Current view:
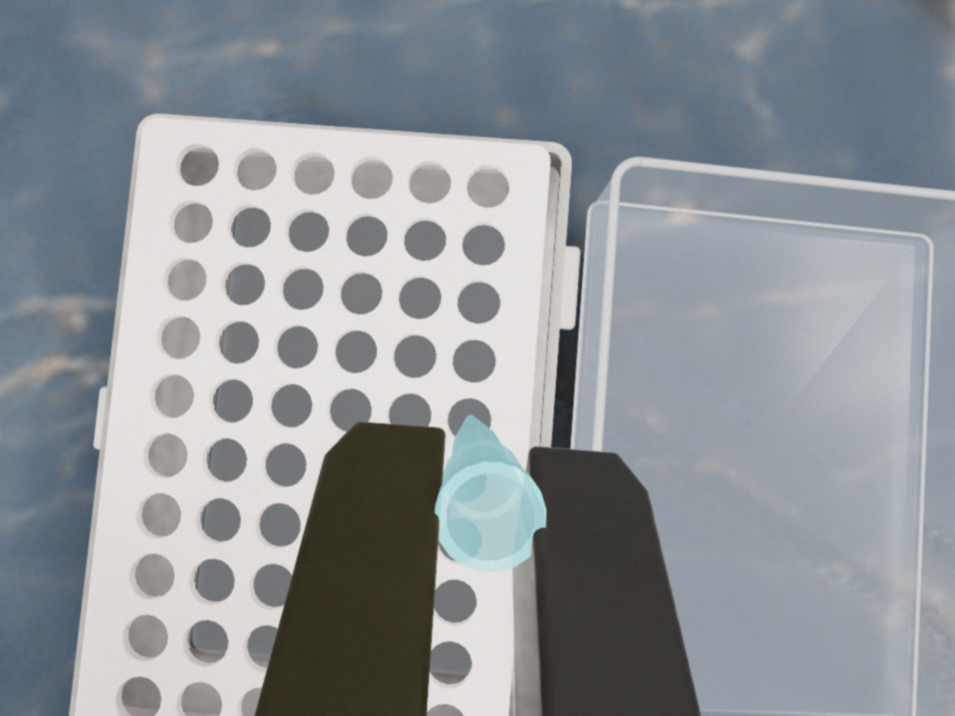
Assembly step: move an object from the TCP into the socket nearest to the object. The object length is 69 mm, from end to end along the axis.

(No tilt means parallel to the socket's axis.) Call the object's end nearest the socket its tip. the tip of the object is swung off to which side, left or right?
left

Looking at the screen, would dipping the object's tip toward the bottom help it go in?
Yes

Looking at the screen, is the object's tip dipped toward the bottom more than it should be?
No

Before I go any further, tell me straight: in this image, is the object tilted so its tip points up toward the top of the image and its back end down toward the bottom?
Yes
